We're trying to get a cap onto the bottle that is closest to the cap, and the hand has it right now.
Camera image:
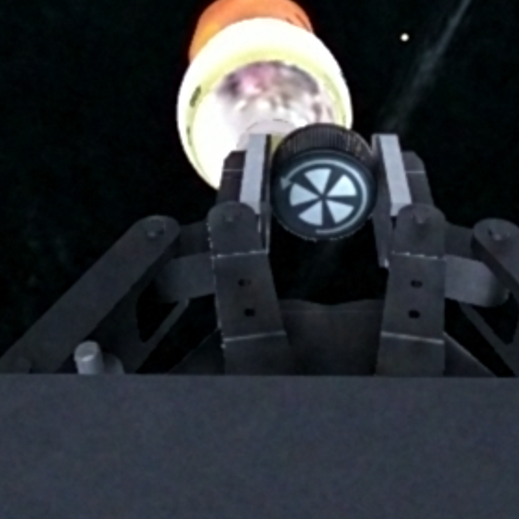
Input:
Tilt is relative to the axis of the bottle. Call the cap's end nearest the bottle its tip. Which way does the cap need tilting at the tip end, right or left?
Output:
Left

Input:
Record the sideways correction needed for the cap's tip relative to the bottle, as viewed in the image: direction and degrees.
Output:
Left, 8°

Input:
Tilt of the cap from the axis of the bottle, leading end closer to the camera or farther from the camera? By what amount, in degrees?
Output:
Closer, 8°

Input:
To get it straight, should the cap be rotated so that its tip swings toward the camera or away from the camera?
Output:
Away from the camera
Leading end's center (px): (322, 169)
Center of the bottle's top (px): (275, 168)
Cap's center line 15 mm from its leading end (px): (323, 195)
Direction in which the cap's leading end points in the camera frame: [0.01, -0.54, 0.84]
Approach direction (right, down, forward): [-0.10, -0.39, 0.92]
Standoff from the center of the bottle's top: 9.1 mm
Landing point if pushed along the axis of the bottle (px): (318, 159)
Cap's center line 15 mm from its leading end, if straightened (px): (328, 187)
